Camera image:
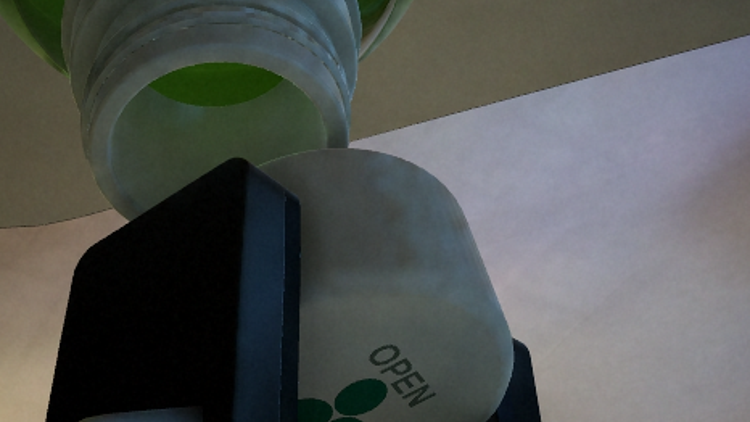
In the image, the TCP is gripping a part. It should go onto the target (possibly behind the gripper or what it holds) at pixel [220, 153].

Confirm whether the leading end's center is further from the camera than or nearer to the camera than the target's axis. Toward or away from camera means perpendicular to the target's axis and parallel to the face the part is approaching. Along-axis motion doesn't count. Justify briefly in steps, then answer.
Leading end at (318, 261), target at (220, 153)
Gap along the axis ≈ 5.7 mm
Pushed straight on, it lands at (312, 223)
Its miss has a component of 79.4 px further from the camera
Scale that way ≈ 7.73 px/mm
Offset = 79.4 / 7.73 = 10.3 mm
So: Further
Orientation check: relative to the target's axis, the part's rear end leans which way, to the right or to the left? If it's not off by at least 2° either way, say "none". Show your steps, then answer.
Leading end at (318, 261)
10 mm back along its center line: (337, 338)
If it were straight, that would be at (329, 337)
The difference has a component of 7.8 px to the right
At about 10.98 px/mm, that's 7.8 / 10.98 = 0.7 mm
Its rear end leans asin(0.7 / 10) = 4° that way, so its leading end points to the left
So: Right
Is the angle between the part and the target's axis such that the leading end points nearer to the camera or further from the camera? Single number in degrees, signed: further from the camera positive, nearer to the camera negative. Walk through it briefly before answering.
Leading end at (318, 261)
10 mm back along its center line: (337, 338)
If it were straight, that would be at (329, 337)
The difference has a component of 1.5 px further from the camera
At about 7.5 px/mm, that's 1.5 / 7.5 = 0.2 mm
Its rear end leans asin(0.2 / 10) = 1° that way, so its leading end points nearer to the camera
So: -1
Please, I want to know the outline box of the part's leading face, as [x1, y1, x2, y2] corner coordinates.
[164, 141, 465, 365]
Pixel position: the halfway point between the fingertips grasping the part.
(316, 298)
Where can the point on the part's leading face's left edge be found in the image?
(164, 287)
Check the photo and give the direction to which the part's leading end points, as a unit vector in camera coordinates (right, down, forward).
[-0.21, -0.60, 0.77]
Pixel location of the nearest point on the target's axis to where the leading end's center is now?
(222, 191)
